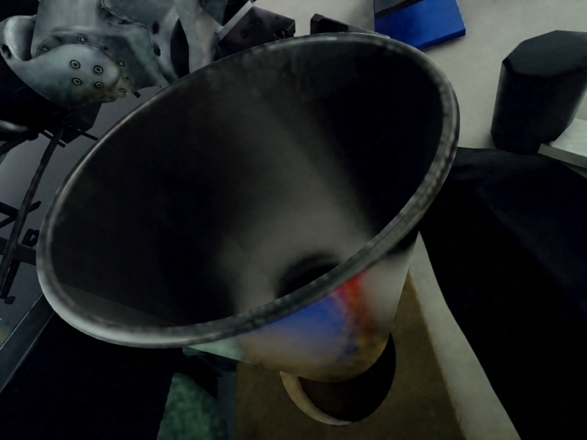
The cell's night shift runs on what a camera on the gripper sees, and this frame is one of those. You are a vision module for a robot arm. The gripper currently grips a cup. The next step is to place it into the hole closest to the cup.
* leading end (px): (328, 314)
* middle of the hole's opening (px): (331, 349)
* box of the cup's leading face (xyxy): [271, 262, 391, 383]
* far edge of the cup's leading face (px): (280, 290)
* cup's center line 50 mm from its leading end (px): (289, 243)
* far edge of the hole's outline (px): (285, 323)
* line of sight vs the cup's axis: 21°
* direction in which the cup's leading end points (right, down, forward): [0.28, 0.60, 0.75]
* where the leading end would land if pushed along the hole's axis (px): (343, 325)
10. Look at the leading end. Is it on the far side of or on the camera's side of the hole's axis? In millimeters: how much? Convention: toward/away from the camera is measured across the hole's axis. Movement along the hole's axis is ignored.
camera's side, 0.7 mm
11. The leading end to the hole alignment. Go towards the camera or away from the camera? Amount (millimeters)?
away, 0.7 mm
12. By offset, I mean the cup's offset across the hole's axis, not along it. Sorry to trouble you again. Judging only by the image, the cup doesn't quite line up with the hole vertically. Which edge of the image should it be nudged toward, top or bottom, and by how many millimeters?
Bottom, 11.1 mm
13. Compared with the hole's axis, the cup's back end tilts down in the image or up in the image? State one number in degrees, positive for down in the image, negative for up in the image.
-9
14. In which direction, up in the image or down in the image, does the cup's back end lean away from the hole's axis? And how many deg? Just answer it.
up, 9°
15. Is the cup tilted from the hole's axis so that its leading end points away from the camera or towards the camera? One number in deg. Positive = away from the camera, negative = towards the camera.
5
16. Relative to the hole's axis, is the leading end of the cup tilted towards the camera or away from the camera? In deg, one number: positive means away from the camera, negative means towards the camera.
5
